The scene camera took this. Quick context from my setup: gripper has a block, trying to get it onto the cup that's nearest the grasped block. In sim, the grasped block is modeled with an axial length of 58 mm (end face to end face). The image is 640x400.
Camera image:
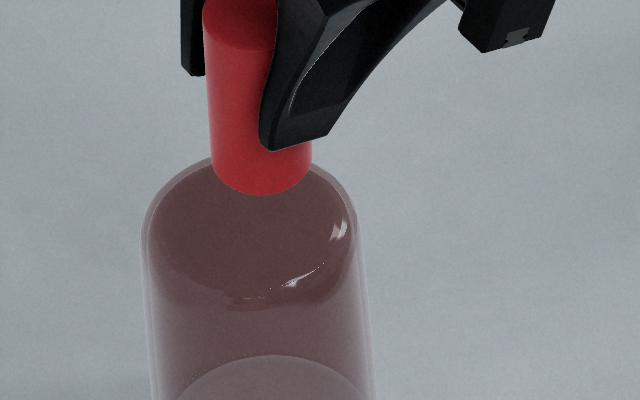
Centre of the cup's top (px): [248, 216]
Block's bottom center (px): [261, 157]
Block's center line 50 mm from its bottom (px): [256, 33]
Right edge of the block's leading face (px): [312, 153]
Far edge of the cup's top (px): [243, 147]
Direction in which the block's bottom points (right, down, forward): [0.01, 0.63, 0.78]
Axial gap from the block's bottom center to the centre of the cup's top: 3 mm
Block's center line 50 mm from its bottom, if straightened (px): [250, 17]
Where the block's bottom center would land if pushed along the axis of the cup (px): [262, 166]
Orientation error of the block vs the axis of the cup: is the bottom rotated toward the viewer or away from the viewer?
Away
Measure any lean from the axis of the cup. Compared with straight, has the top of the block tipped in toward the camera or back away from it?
It has tipped 7 degrees in toward the camera.
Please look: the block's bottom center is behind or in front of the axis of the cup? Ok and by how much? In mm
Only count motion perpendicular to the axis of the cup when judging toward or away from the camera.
Behind, 19 mm
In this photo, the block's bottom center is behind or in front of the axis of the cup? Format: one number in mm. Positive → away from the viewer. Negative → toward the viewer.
19
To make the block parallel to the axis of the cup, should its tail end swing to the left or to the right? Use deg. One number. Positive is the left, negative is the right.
1
